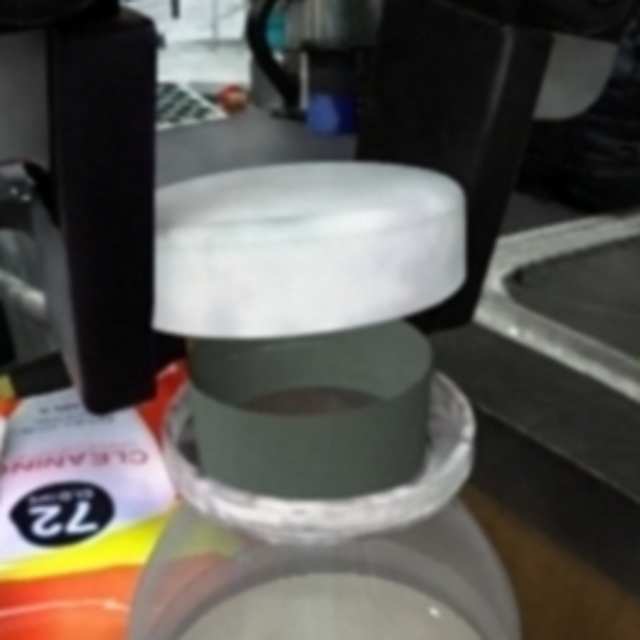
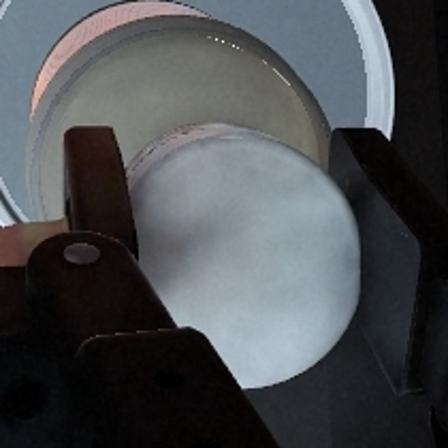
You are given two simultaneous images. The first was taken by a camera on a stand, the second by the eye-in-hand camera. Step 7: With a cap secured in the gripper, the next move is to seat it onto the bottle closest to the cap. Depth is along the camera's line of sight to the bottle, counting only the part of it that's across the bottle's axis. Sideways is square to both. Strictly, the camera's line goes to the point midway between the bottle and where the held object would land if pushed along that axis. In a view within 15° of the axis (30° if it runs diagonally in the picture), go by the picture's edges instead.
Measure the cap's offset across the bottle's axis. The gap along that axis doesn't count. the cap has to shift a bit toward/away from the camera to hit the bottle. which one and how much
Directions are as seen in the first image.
toward, 1.4 mm
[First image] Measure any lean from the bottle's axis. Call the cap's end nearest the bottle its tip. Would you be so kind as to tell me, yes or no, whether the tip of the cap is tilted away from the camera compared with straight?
No
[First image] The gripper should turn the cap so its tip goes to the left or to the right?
So the tip goes to the left.
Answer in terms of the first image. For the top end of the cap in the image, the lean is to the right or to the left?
left
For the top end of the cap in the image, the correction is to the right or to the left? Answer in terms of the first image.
right
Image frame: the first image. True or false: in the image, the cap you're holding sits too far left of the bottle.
True
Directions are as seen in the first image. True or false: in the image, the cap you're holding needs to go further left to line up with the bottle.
False
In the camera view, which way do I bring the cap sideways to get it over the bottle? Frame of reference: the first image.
To the right
